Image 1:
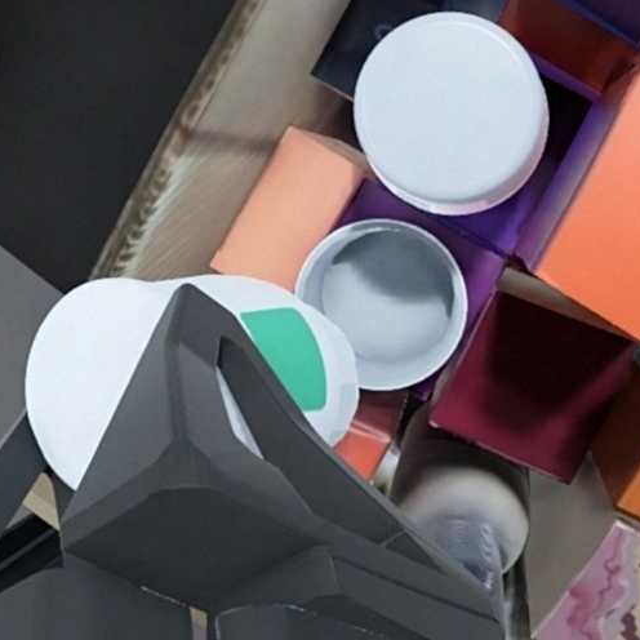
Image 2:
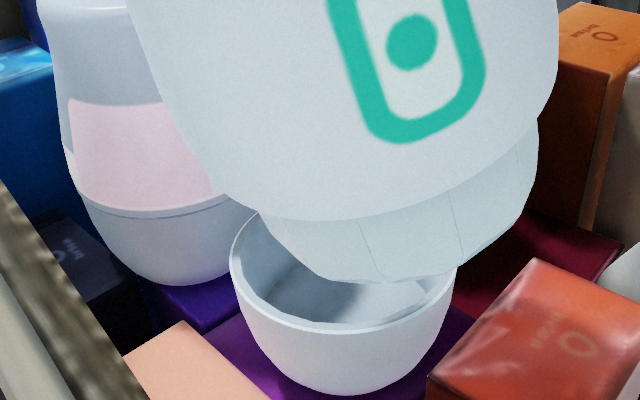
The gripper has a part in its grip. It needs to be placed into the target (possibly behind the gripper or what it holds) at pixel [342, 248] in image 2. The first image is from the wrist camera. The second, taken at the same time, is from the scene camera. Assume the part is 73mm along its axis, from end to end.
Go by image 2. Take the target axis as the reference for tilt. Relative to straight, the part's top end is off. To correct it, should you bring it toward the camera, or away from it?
away
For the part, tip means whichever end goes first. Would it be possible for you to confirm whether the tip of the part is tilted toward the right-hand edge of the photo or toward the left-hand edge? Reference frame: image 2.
It is tilted toward the right-hand edge.
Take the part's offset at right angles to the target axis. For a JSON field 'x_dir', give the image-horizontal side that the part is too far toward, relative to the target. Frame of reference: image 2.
right
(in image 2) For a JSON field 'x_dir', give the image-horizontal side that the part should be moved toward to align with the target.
left
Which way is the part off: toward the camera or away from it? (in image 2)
Toward the camera, 24.9 mm.
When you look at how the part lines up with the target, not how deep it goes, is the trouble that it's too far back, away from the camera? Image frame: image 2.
No
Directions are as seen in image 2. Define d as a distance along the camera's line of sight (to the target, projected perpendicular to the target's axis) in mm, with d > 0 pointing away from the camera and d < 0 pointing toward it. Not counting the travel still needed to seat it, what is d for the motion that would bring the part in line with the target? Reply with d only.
24.9
